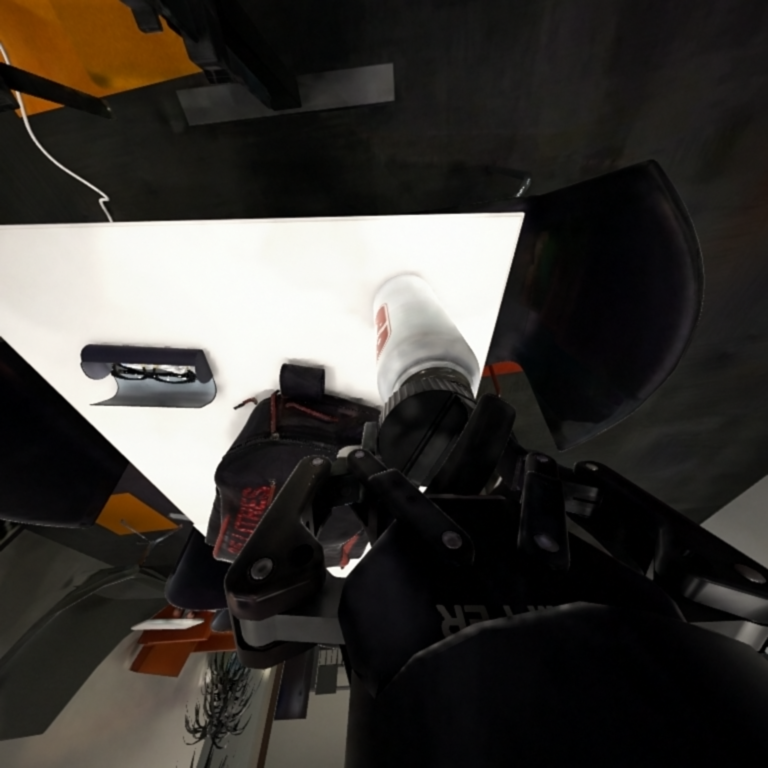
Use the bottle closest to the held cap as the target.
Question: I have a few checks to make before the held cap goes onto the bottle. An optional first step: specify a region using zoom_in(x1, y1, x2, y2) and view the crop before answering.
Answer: zoom_in(290, 340, 540, 590)
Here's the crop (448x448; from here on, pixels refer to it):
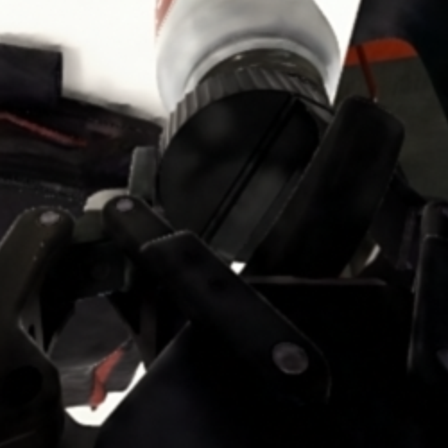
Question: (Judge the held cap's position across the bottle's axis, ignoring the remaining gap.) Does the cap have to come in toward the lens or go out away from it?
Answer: out
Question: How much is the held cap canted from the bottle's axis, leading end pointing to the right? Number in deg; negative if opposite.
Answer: -3
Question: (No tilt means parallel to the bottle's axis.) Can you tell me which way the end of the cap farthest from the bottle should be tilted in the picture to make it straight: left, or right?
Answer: Left
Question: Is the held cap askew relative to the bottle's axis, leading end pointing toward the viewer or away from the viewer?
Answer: Away
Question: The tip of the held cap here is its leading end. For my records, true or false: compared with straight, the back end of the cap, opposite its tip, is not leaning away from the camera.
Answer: True
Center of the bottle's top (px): x=263, y=125
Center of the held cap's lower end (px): x=247, y=150
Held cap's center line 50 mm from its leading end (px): x=278, y=237
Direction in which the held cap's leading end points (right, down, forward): [0.00, -0.34, 0.94]
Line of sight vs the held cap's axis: 31 degrees
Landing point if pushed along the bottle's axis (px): x=239, y=117
